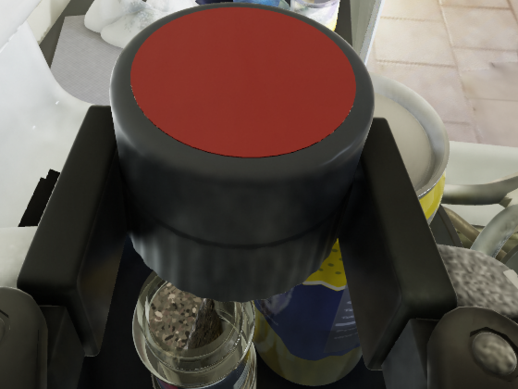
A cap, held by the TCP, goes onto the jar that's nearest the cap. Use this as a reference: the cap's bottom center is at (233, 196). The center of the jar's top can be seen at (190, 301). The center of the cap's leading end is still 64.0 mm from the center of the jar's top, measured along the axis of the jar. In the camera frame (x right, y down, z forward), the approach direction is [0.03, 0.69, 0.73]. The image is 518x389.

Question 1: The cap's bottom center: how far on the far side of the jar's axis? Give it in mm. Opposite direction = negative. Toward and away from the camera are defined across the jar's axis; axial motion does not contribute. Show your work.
Bottom at (233, 196), jar at (190, 301)
Gap along the axis ≈ 64.0 mm
Pushed straight on, it lands at (239, 317)
Its miss has a component of 24.3 px toward the camera
Scale that way ≈ 3.23 px/mm
Offset = 24.3 / 3.23 = 7.5 mm
So: -7.5
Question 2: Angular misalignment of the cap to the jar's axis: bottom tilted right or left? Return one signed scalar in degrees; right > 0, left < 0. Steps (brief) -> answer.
Bottom at (233, 196)
30 mm back along its center line: (242, 88)
If it were straight, that would be at (227, 88)
The difference has a component of 14.6 px right
At about 6.27 px/mm, that's 14.6 / 6.27 = 2.3 mm
Its upper end leans asin(2.3 / 30) = 4° that way, so its bottom points left
So: -4
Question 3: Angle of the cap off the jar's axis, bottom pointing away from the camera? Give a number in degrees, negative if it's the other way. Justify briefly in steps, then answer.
Bottom at (233, 196)
30 mm back along its center line: (242, 88)
If it were straight, that would be at (227, 88)
The difference has a component of 2.4 px toward the camera
At about 4.33 px/mm, that's 2.4 / 4.33 = 0.6 mm
Its upper end leans asin(0.6 / 30) = 1° that way, so its bottom points away from the camera
So: 1
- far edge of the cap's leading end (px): (216, 118)
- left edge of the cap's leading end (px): (123, 209)
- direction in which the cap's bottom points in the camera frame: [-0.05, 0.68, 0.73]
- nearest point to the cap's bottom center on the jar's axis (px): (160, 178)
